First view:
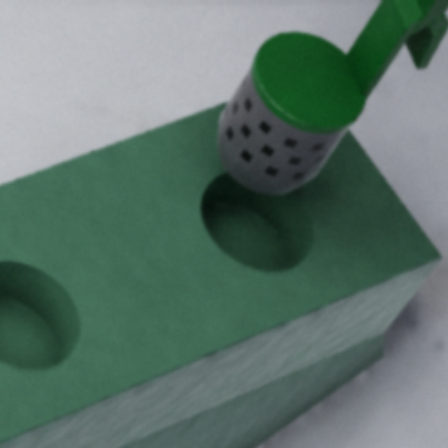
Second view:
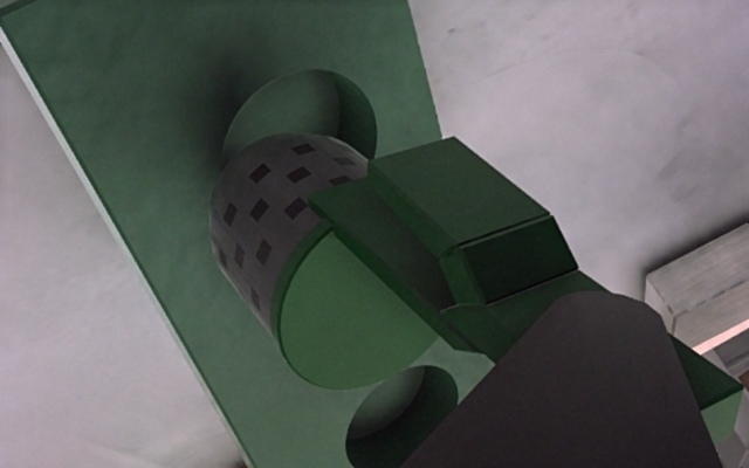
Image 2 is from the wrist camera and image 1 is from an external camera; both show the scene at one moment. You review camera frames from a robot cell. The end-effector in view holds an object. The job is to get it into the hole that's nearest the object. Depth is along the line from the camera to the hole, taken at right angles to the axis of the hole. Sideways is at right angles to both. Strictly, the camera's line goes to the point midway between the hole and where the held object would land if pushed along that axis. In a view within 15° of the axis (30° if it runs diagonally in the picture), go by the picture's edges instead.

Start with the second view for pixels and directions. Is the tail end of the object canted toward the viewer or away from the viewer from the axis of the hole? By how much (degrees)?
0°

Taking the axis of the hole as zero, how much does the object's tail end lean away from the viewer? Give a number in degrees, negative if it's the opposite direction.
0

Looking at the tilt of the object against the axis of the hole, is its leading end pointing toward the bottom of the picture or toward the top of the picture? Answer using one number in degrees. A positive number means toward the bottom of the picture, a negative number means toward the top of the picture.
-1

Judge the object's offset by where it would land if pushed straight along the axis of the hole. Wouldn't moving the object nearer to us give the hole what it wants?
No

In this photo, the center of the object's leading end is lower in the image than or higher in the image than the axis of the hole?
lower
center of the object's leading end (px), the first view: [260, 157]
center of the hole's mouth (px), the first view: [257, 220]
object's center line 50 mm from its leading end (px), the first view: [355, 11]
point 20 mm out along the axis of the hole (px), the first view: [294, 167]
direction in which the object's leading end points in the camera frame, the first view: [-0.34, 0.52, 0.78]
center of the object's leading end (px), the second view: [278, 200]
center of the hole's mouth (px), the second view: [302, 153]
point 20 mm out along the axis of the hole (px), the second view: [369, 208]
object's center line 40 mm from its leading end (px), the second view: [438, 359]
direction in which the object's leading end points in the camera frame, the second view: [-0.50, -0.44, 0.75]
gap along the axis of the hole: 11 mm
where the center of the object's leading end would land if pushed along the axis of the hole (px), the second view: [247, 171]
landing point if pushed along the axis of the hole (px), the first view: [241, 185]
